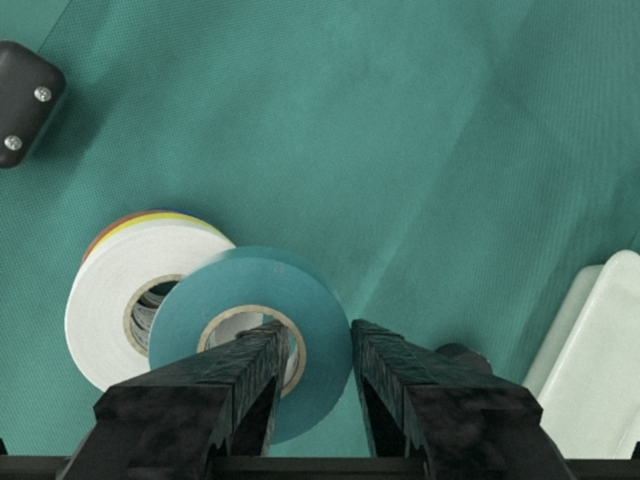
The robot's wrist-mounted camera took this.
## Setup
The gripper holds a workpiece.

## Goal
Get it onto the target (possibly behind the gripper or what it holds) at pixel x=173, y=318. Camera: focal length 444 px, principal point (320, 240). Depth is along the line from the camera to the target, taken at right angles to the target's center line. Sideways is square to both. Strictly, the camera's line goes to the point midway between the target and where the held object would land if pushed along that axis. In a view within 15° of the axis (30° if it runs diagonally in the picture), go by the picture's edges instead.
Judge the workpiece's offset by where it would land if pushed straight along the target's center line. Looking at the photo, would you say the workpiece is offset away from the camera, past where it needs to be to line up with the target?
Yes

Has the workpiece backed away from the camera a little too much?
Yes

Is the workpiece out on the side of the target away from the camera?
Yes

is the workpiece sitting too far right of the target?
yes

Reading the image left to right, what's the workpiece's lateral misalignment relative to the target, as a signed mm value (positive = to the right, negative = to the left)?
+25.0 mm

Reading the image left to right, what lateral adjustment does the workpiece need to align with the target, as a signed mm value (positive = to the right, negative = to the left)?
-25.0 mm

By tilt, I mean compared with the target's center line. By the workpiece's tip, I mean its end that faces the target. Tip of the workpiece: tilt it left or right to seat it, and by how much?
Left by 19°

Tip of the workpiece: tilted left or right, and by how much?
Right by 19°

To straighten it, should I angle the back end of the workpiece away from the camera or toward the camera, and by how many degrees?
Away from the camera, 10 degrees

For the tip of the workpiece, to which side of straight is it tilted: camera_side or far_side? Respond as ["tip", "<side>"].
["tip", "far_side"]

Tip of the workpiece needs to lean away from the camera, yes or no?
No
